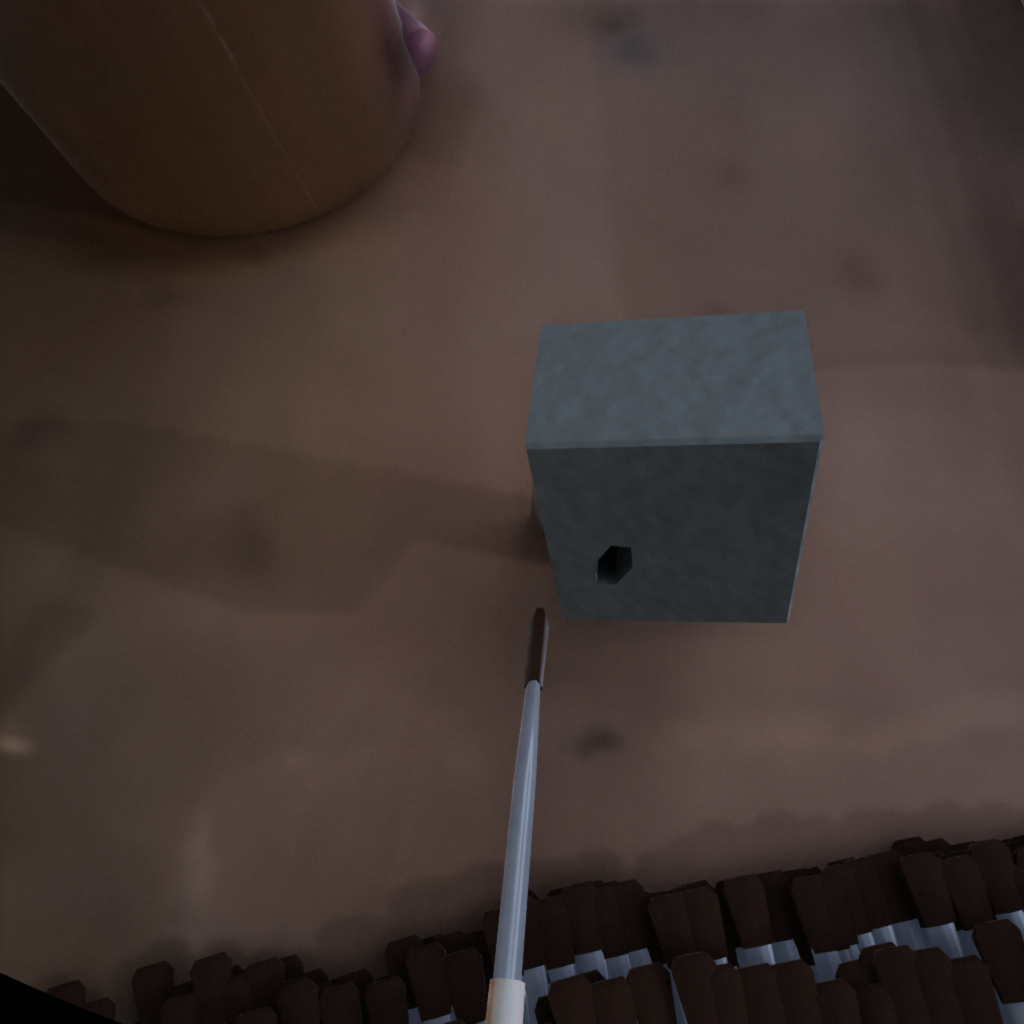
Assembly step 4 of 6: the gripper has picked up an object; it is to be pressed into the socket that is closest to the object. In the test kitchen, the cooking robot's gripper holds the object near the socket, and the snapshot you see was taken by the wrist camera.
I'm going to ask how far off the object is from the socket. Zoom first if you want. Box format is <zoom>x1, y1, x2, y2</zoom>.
<zoom>270, 480, 690, 900</zoom>
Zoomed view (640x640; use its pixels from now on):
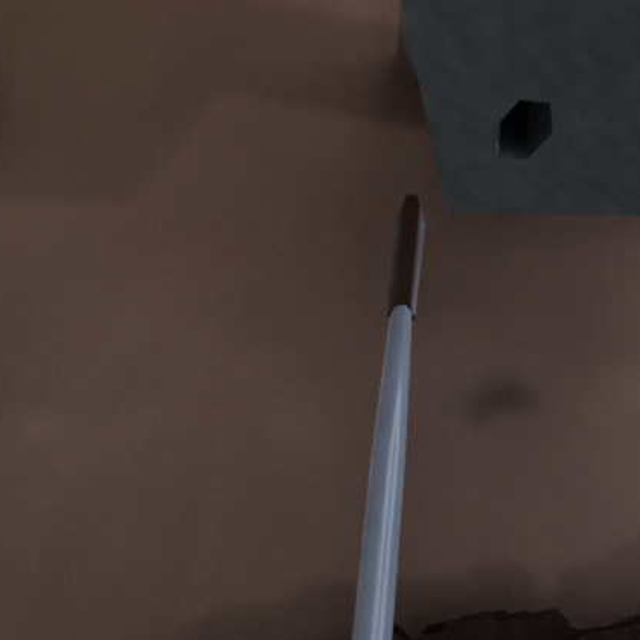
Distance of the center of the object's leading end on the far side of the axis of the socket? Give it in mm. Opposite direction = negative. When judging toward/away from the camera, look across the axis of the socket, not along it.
-0.5
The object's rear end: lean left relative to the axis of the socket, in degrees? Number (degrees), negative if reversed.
-1
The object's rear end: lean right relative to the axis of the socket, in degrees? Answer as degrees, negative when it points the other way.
1
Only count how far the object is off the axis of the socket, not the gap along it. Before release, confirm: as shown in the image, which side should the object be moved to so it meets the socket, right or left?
Right
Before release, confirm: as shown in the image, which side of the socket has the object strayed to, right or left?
Left
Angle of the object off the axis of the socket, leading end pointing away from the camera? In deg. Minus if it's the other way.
-1
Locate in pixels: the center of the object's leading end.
(410, 206)
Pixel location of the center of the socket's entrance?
(523, 130)
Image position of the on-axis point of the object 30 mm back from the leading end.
(377, 582)
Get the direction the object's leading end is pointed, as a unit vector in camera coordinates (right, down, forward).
[0.10, -0.79, 0.60]
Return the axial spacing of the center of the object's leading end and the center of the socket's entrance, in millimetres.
9.0 mm
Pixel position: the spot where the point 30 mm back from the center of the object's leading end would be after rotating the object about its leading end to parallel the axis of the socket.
(369, 580)
